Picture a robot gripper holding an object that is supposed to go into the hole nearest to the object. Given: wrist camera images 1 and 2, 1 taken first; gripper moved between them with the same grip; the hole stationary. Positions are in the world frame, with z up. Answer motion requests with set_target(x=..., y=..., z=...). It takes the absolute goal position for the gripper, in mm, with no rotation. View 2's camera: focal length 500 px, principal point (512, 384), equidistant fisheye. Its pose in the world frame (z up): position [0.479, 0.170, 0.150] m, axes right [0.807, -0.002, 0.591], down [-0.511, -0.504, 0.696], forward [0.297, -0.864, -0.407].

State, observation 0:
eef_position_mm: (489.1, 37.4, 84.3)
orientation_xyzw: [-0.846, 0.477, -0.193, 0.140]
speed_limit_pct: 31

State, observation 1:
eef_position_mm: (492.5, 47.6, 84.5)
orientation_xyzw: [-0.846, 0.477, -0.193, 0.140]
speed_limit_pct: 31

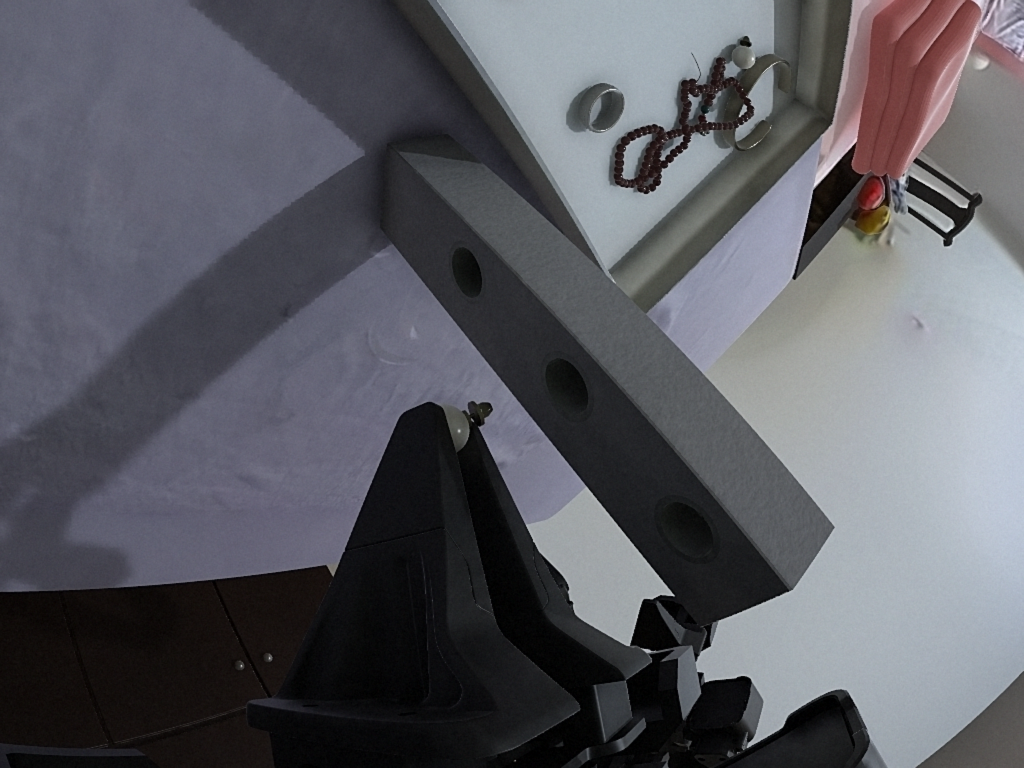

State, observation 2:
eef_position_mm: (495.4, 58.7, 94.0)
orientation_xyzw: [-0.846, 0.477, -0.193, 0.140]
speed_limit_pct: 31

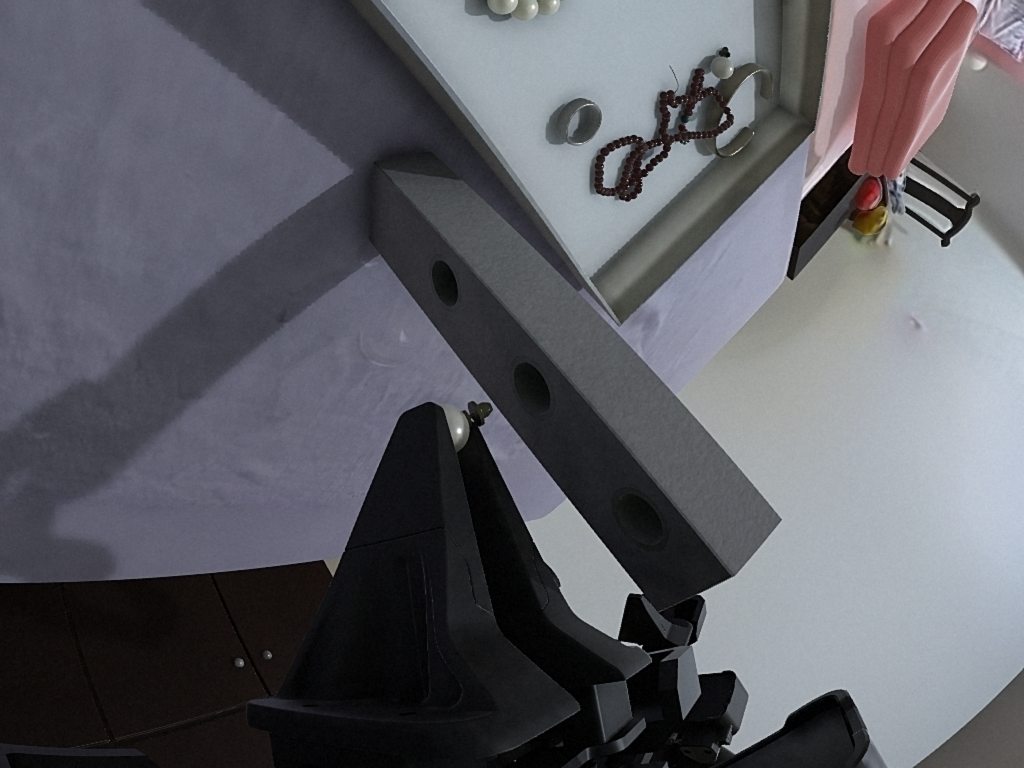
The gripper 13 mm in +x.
set_target(x=508.4, y=58.7, z=94.0)
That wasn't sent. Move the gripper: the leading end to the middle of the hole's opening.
set_target(x=508.2, y=55.1, z=94.4)
